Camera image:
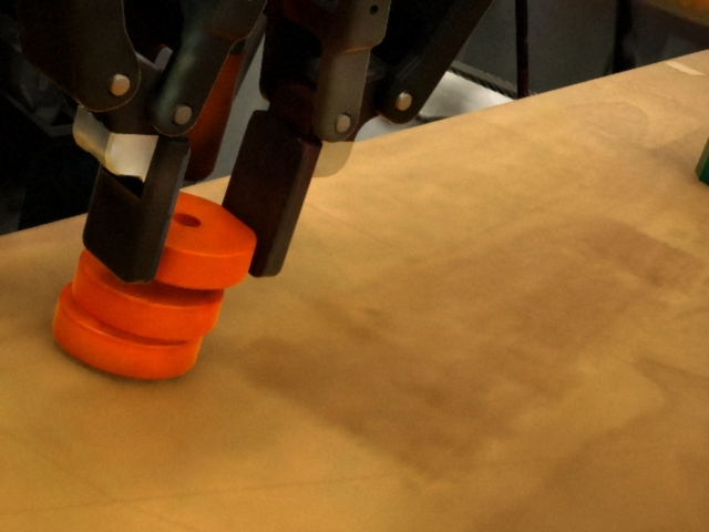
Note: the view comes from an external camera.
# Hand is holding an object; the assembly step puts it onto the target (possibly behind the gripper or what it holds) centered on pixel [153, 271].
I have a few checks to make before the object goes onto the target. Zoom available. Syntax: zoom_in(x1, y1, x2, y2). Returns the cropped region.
zoom_in(0, 140, 340, 480)
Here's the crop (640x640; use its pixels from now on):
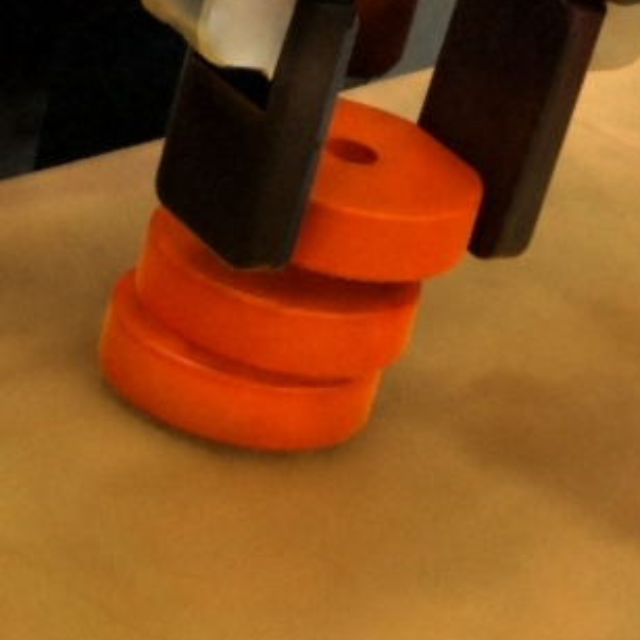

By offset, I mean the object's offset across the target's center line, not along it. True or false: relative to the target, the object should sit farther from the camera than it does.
True

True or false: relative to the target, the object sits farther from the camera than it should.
False

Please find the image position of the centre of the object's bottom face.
x=327, y=218

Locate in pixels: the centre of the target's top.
x=289, y=247

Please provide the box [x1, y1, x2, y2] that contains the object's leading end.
[188, 154, 463, 287]

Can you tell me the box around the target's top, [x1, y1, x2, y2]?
[151, 184, 424, 314]

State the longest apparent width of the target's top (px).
282

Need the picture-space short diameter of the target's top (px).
111

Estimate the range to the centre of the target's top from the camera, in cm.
36.1 cm

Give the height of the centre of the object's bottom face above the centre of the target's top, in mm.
6.5

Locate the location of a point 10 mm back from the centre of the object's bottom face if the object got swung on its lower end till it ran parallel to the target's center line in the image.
x=346, y=150

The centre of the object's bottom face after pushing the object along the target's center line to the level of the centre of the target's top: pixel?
x=315, y=262
